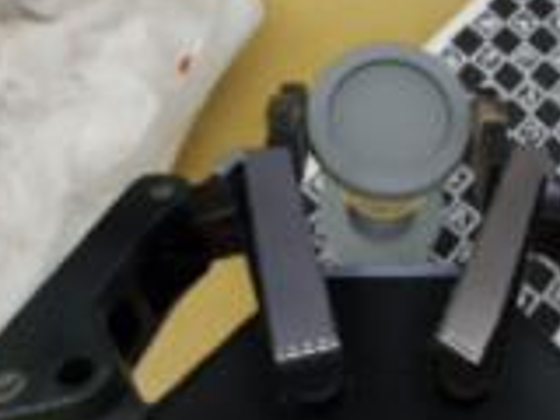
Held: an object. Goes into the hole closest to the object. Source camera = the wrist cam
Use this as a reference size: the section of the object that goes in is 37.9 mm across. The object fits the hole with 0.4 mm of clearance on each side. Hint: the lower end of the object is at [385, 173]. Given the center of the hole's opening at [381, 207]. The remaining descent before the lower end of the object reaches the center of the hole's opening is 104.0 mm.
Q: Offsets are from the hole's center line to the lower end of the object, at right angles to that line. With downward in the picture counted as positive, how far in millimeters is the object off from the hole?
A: +13.0 mm
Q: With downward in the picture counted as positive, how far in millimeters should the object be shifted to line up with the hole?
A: -13.0 mm
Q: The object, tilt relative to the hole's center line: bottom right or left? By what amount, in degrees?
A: right, 1.2 deg
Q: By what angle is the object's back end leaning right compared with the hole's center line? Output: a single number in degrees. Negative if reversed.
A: -1.2
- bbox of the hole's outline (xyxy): [346, 174, 416, 242]
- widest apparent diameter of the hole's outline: 70 px
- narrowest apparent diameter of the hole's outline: 67 px
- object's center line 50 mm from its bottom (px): [389, 122]
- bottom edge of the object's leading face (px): [383, 218]
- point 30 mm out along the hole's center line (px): [384, 193]
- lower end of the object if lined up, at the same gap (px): [393, 141]
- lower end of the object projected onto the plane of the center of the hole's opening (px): [375, 230]
